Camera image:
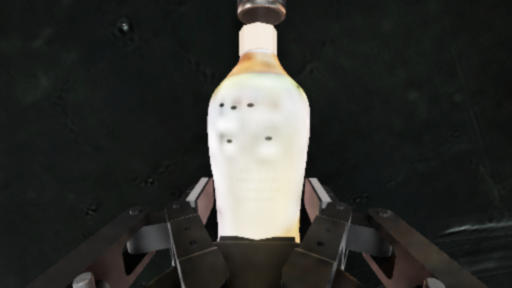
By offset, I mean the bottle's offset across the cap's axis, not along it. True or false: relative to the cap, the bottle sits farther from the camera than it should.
True
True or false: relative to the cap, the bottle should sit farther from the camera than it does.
False
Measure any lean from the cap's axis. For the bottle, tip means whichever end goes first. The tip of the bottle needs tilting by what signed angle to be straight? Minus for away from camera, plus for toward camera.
+5.5°
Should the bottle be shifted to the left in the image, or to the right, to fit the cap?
It should be shifted to the right.
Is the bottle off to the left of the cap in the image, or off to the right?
It's off to the left.
